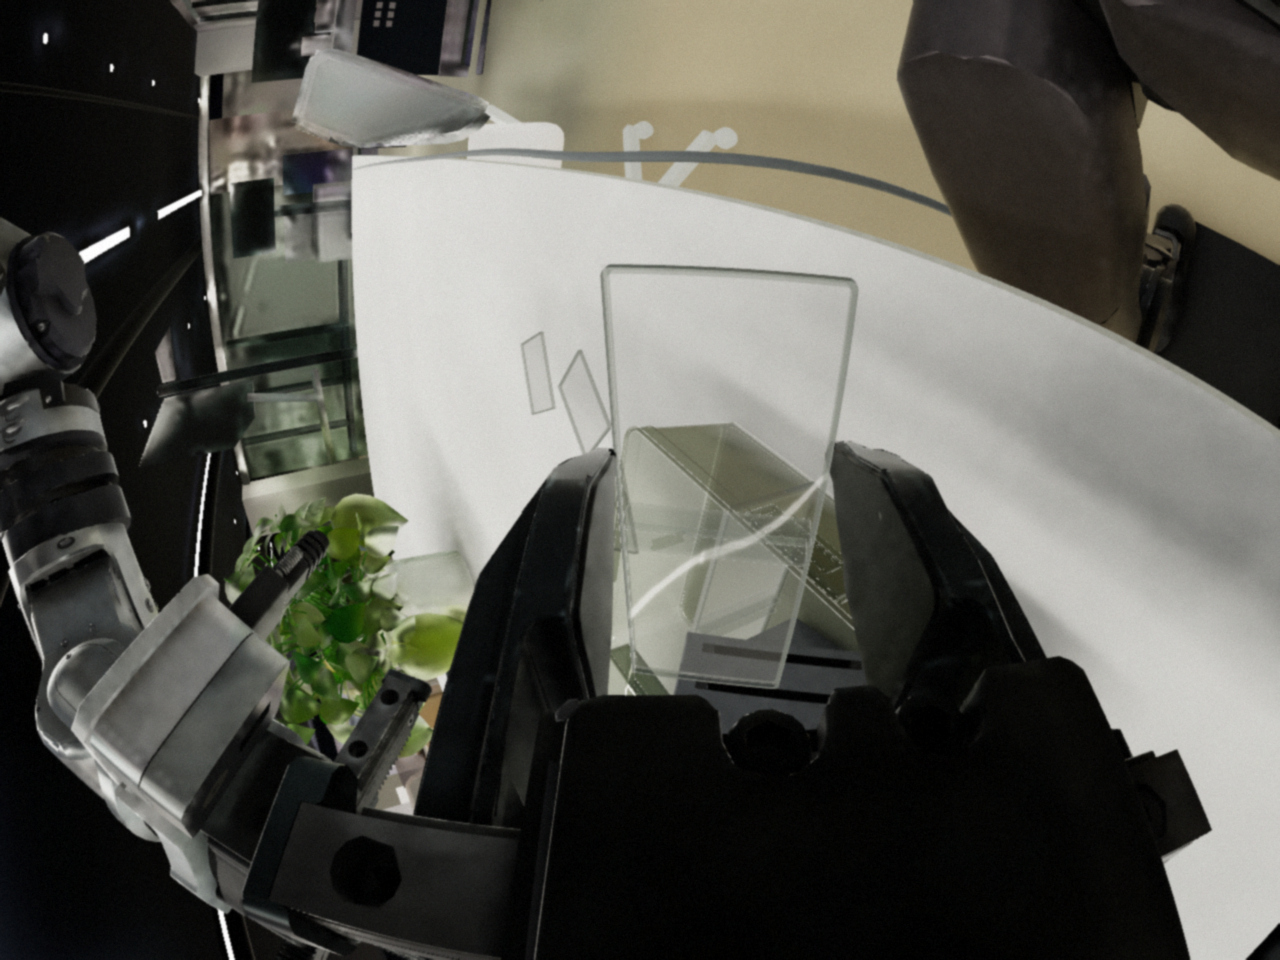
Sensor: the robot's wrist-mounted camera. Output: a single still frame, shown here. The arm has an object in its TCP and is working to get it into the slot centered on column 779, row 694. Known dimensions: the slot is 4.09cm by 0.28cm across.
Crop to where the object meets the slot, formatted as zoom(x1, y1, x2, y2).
zoom(530, 160, 1190, 820)
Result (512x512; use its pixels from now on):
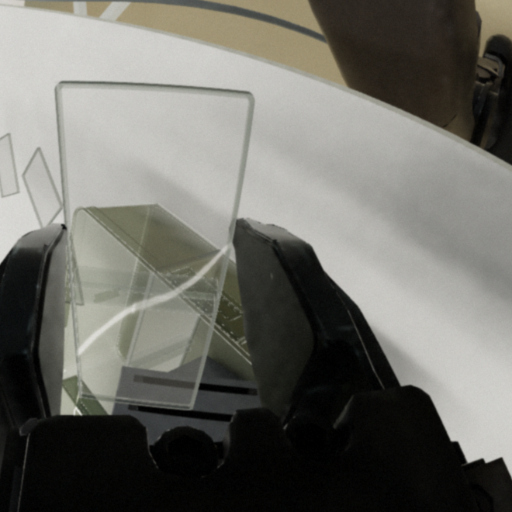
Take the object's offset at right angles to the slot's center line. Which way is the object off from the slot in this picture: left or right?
left
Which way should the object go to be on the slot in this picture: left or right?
right
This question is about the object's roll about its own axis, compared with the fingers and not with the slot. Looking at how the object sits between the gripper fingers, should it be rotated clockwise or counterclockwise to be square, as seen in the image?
Counterclockwise
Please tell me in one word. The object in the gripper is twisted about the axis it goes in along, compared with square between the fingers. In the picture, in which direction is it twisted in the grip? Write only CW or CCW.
CW
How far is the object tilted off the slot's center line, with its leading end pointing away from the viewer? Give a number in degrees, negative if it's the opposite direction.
-1
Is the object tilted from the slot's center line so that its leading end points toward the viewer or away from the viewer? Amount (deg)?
1° toward
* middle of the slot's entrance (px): (193, 414)
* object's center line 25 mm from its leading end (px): (139, 359)
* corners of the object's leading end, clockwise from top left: (80, 393), (192, 406), (192, 411), (79, 397)
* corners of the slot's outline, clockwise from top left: (138, 403), (248, 416), (248, 423), (137, 410)
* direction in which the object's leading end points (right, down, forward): [0.04, 0.79, 0.61]
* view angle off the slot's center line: 31°
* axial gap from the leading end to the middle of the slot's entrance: 5.0 mm
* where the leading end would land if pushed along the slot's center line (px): (134, 409)
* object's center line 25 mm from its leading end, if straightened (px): (139, 361)
